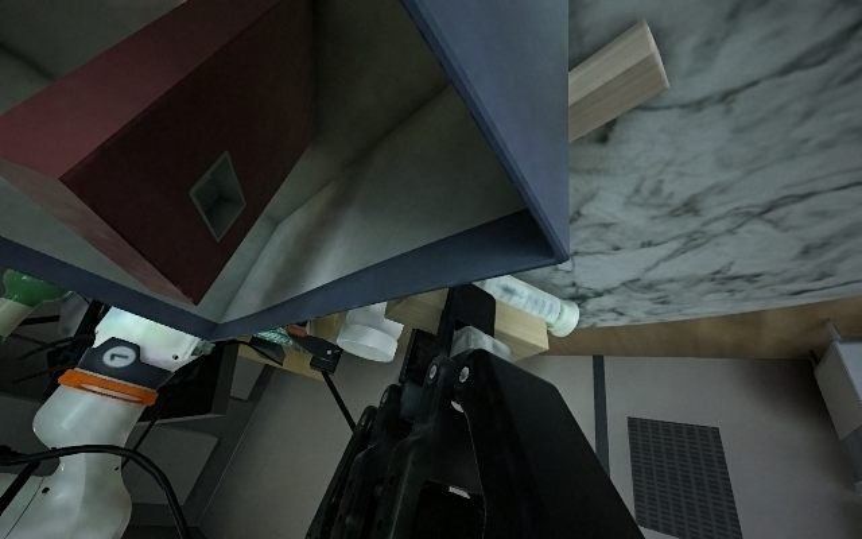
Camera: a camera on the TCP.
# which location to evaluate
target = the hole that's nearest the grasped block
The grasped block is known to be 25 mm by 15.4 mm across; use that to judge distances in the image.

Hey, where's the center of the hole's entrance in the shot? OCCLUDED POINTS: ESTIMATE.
(222, 199)

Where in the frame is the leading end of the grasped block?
(398, 291)

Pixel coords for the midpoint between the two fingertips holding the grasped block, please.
(454, 303)

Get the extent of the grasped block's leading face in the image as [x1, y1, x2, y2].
[382, 262, 414, 318]

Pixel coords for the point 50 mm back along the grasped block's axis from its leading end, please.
(491, 327)

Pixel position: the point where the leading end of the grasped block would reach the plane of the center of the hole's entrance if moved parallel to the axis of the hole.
(213, 223)

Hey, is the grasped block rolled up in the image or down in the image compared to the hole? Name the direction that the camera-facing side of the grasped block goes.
Up

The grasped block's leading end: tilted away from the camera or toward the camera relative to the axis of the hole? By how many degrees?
Toward, 12°

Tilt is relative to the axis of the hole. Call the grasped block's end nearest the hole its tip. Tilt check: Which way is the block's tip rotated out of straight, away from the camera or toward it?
The tip is rotated 12° toward the camera.

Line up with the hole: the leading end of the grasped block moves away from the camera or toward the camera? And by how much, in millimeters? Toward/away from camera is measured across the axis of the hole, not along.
Toward, 1.1 mm

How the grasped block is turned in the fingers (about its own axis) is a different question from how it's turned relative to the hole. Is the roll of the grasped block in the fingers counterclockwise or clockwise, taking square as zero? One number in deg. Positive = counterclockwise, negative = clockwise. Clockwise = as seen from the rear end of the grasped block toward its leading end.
3

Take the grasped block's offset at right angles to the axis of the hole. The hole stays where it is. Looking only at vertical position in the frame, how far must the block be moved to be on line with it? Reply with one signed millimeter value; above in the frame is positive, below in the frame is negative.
+9.7 mm

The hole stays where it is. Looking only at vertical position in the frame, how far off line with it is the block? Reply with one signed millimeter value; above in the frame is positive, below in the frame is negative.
-9.7 mm
